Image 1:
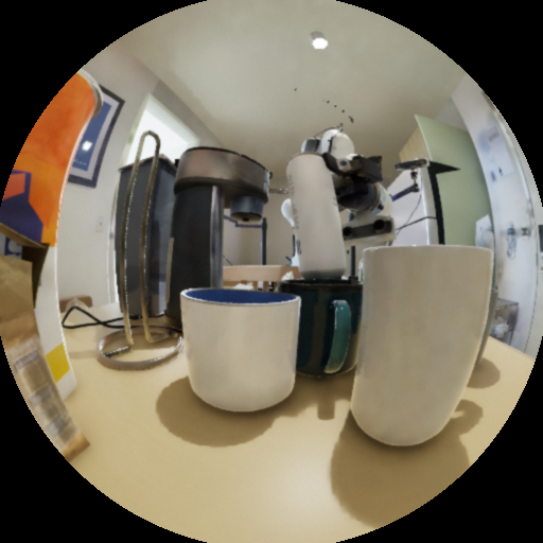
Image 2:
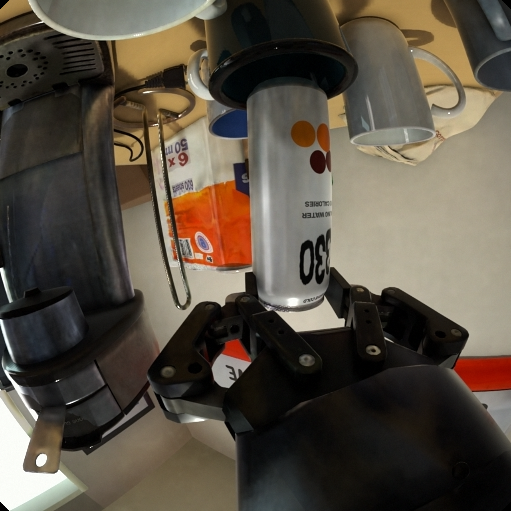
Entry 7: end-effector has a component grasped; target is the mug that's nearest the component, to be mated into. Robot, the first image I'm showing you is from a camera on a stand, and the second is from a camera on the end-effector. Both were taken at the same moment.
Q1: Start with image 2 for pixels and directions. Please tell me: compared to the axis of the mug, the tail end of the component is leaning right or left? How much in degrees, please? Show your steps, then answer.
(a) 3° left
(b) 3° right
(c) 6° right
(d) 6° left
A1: Leading end at [286, 90]
50 mm back along its center line: [291, 158]
If it were straight, that would be at [298, 158]
The difference has a component of 7.6 px left
At about 1.52 px/mm, that's 7.6 / 1.52 = 5.0 mm
Its tail end leans asin(5.0 / 50) = 6° that way, so its leading end points right
Answer: d
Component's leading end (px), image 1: [323, 277]
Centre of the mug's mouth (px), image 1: [322, 281]
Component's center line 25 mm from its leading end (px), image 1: [321, 255]
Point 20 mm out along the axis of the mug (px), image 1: [323, 264]
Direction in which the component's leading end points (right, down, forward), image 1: [0.08, 1.00, -0.02]
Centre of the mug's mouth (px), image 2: [284, 85]
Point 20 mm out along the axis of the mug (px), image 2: [289, 110]
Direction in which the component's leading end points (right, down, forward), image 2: [-0.05, -0.97, -0.23]
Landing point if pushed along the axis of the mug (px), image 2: [285, 85]
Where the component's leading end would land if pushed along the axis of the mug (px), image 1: [323, 281]
